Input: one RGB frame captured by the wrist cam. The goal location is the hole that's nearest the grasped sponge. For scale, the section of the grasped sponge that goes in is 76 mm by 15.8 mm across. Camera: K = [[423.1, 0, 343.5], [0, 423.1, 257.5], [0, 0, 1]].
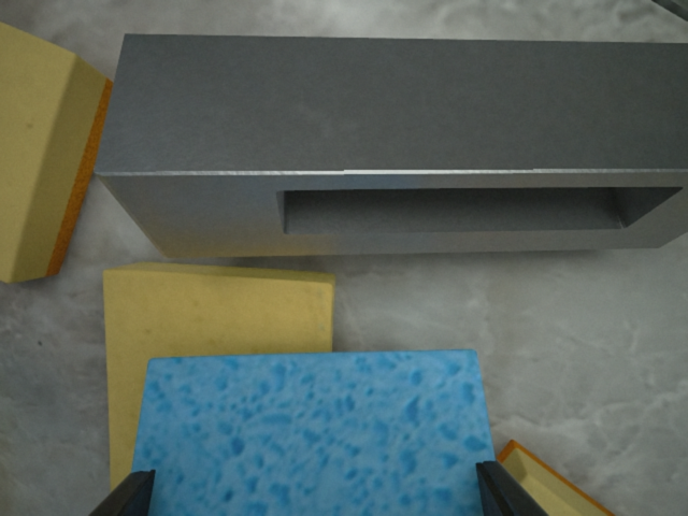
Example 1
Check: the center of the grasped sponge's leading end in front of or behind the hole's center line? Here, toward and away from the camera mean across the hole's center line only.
behind
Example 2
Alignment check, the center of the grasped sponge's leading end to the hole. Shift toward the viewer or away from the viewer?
toward
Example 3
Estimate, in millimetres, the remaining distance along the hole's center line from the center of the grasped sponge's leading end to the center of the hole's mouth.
21 mm
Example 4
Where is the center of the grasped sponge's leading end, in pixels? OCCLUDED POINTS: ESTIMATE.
(316, 354)
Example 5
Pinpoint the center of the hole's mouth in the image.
(472, 211)
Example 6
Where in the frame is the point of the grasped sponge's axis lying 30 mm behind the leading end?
(318, 492)
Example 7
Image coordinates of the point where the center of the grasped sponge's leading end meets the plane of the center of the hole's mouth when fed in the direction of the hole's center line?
(314, 273)
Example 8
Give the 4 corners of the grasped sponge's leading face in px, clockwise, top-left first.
(147, 352), (475, 343), (456, 356), (169, 364)
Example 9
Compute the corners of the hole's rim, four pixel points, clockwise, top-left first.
(275, 189), (686, 186), (625, 229), (282, 234)
